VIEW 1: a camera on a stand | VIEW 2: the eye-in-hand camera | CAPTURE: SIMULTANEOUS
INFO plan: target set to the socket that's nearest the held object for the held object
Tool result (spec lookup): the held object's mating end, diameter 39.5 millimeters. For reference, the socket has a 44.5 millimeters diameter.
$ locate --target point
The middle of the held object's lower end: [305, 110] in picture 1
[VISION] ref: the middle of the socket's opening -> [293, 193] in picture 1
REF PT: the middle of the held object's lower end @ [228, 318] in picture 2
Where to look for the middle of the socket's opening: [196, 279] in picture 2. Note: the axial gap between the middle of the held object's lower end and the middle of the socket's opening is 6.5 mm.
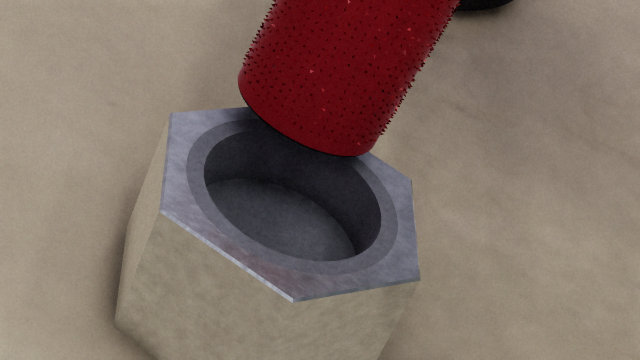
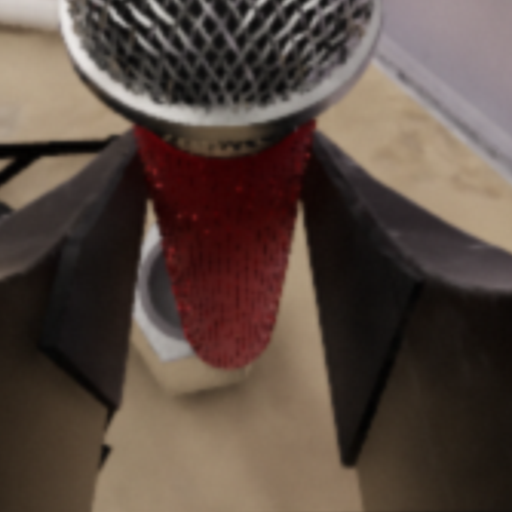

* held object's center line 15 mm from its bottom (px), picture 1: [332, 61]
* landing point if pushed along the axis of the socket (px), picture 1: [296, 130]

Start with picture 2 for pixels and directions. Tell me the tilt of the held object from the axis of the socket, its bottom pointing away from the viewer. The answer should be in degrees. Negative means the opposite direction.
9
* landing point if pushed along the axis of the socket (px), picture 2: [228, 324]
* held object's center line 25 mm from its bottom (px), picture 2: [228, 301]

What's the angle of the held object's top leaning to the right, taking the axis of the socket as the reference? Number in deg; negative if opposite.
-1

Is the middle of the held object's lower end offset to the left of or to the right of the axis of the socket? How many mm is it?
13.9 mm right

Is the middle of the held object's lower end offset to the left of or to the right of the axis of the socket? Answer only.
right
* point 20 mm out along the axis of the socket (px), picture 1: [323, 130]

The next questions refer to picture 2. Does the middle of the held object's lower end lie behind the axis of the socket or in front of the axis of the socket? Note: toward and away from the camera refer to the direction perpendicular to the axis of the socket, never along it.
in front
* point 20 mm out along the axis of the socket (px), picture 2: [194, 257]
